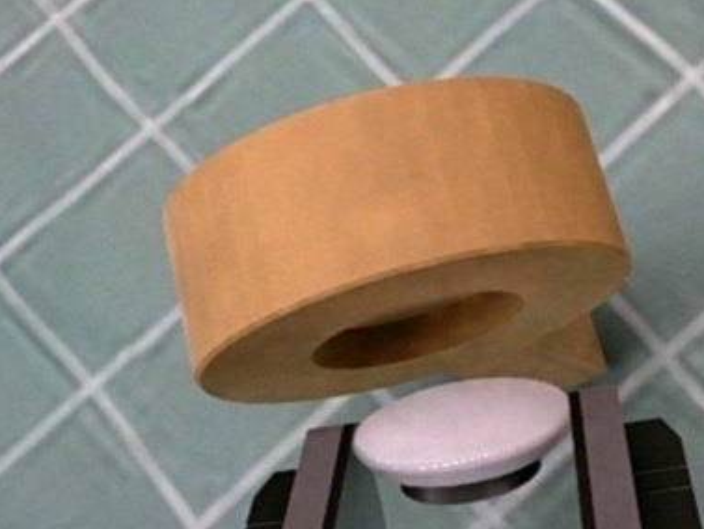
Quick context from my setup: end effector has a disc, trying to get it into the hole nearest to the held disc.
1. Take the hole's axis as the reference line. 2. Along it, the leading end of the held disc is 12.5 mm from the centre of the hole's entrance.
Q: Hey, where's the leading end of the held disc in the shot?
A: x=457, y=396
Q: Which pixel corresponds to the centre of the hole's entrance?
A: x=419, y=332
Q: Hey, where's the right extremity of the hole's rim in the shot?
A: x=525, y=302
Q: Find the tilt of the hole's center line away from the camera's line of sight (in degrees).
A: 76°
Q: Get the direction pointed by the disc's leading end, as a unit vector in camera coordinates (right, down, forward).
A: [-0.17, -0.98, -0.13]
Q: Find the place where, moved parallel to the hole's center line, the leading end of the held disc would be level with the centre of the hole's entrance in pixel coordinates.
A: x=433, y=308
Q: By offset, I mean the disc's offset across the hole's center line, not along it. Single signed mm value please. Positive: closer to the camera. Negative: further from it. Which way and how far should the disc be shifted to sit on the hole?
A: -11
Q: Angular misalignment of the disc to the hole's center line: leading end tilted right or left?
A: right
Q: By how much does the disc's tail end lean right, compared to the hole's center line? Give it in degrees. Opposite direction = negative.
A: -5
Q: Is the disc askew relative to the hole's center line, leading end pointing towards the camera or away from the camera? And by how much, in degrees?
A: towards, 30°
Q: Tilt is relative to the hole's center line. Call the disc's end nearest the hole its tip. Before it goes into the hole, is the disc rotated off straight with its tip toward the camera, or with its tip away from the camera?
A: It's rotated with its tip toward the camera.
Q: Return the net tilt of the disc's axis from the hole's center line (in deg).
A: 30°
